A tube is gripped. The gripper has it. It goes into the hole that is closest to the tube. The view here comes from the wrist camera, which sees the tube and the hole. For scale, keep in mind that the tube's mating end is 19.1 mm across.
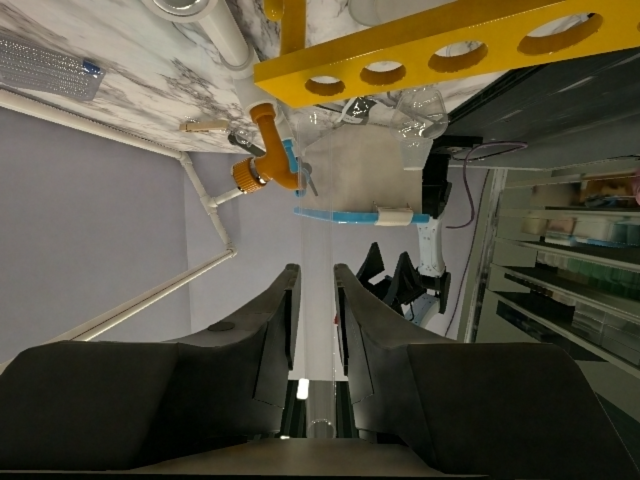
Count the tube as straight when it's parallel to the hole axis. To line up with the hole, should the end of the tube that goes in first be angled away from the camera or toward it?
toward

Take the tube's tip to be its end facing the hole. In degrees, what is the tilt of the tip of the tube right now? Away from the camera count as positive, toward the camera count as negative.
+2°

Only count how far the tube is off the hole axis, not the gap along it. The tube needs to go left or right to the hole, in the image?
Right

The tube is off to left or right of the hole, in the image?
Left

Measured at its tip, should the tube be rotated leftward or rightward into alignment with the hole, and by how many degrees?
Rightward, 4°

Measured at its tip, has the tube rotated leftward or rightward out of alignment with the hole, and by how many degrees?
Leftward, 4°
